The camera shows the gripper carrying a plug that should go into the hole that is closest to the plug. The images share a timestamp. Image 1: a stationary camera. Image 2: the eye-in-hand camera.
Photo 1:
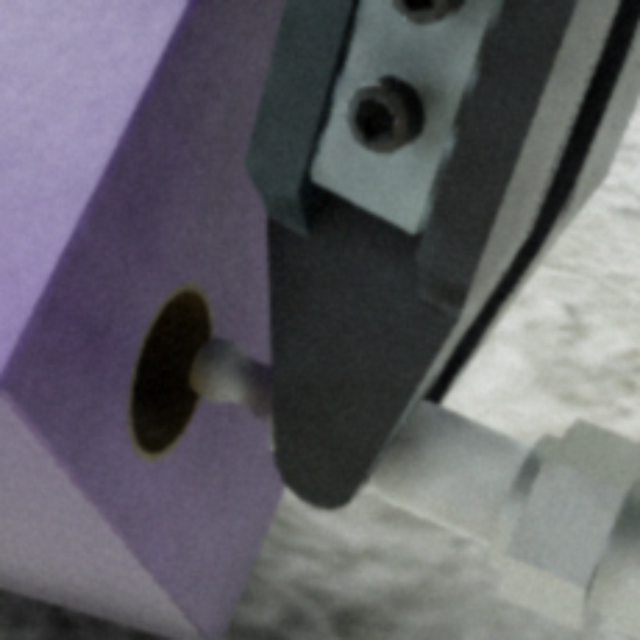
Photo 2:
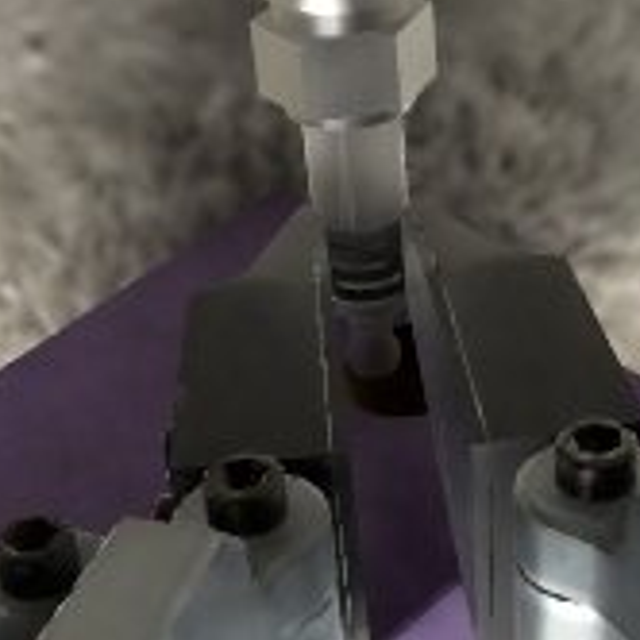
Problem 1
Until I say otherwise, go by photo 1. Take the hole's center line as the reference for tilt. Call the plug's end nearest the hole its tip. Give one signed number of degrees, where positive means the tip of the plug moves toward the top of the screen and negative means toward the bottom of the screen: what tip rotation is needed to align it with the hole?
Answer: -8

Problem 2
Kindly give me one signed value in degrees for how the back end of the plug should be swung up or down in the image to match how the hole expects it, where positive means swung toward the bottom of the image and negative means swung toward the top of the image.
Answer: -8°

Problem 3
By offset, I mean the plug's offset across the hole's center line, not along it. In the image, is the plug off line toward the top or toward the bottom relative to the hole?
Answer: Toward the top

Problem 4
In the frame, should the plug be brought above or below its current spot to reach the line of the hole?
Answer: Below

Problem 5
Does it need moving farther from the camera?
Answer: No.

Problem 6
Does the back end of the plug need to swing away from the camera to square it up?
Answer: Yes

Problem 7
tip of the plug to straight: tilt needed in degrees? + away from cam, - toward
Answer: -2°

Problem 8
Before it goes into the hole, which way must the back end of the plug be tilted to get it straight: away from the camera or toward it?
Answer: The back end must be tilted 2° away from the camera.
